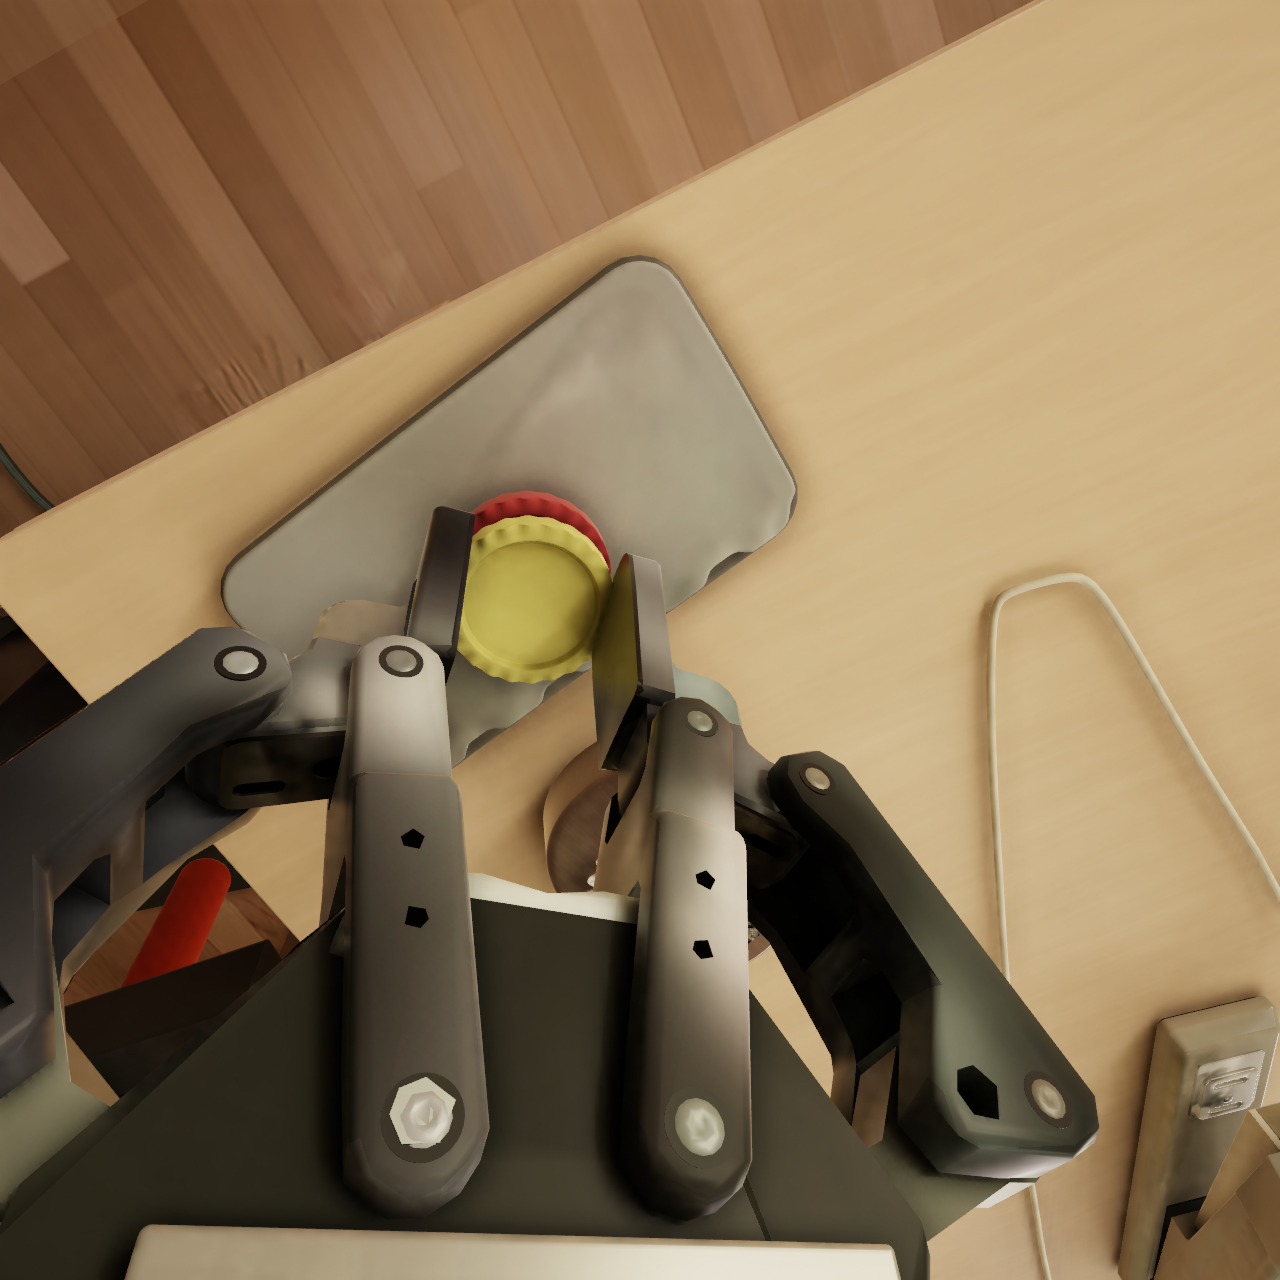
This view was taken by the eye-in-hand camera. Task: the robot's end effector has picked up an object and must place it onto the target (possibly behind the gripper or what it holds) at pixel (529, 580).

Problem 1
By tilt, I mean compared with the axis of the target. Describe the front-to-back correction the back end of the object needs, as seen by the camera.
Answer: Leaning toward the camera
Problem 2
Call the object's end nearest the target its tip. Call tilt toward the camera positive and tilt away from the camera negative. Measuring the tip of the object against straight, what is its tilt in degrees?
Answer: +2°
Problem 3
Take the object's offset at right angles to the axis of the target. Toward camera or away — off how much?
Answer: 2.4 mm away from the camera.
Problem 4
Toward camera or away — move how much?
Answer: 2.4 mm toward the camera.
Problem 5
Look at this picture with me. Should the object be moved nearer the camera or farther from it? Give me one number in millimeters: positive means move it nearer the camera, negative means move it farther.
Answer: +2.4 mm
